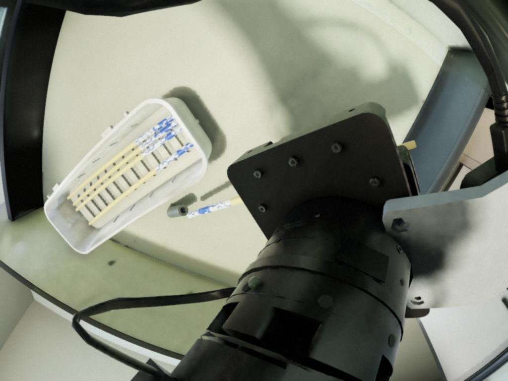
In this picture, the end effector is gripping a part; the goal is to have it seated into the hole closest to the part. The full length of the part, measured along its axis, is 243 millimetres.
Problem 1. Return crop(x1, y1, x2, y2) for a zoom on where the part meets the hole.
crop(140, 160, 240, 260)
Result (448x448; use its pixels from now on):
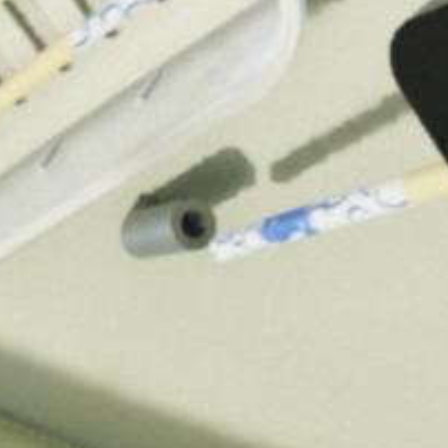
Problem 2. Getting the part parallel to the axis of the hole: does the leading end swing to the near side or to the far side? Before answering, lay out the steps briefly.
If it were straight, the part would be seen about 28° from end-on
It's seen about 36° from end-on
Its back end leans 36 - 28 = 8° to the far side, so its leading end points to the near side
Answer: Far side
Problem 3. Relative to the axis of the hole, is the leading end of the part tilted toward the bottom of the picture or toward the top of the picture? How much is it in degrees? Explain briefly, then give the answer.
Leading end at [219, 248]
50 mm back along its center line: [338, 210]
If it were straight, that would be at [322, 231]
The difference has a component of 17.6 px toward the top of the picture
At about 4.38 px/mm, that's 17.6 / 4.38 = 4.0 mm
Its back end leans asin(4.0 / 50) = 5° that way, so its leading end points toward the bottom of the picture
Answer: Down, 5°
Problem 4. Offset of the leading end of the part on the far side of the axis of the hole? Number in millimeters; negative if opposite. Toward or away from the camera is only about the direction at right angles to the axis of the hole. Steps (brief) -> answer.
Leading end at [219, 248], hole at [193, 224]
Gap along the axis ≈ 6.8 mm
Pushed straight in, it lands at [207, 250]
Its miss has a component of 8.5 px to the far side
Scale that way ≈ 3.26 px/mm
Offset = 8.5 / 3.26 = 2.6 mm
Answer: 2.6
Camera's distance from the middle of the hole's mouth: 30.3 cm
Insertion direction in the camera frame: [-0.68, 0.16, 0.72]
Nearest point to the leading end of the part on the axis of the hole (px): [205, 221]
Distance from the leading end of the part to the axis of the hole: 7.9 mm
